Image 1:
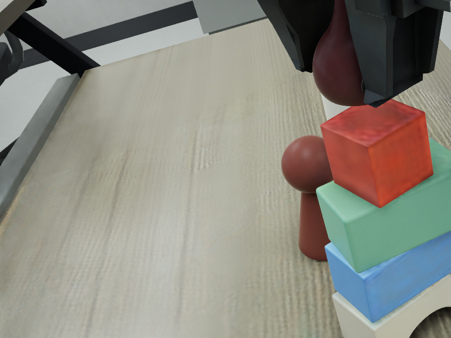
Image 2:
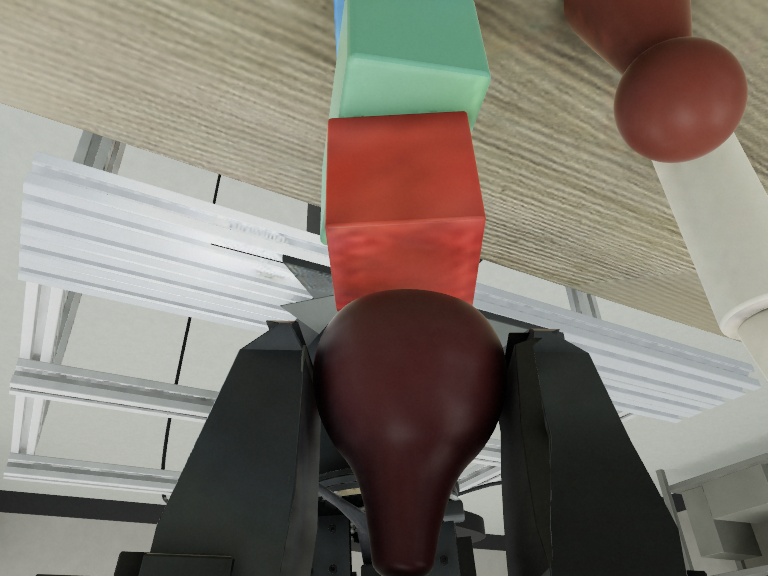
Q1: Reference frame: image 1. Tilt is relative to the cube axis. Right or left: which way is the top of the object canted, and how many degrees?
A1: Right, 4 degrees
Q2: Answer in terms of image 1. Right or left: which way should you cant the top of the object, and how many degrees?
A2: Left, 4 degrees
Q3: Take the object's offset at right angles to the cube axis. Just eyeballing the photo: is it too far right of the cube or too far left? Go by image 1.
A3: It's too far left.
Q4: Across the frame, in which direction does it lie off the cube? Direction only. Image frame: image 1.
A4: left
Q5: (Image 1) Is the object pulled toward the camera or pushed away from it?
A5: pulled
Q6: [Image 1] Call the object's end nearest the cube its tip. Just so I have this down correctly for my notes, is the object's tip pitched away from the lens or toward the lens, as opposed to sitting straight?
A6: Away
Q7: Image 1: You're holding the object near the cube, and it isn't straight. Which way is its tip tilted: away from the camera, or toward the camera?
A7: away
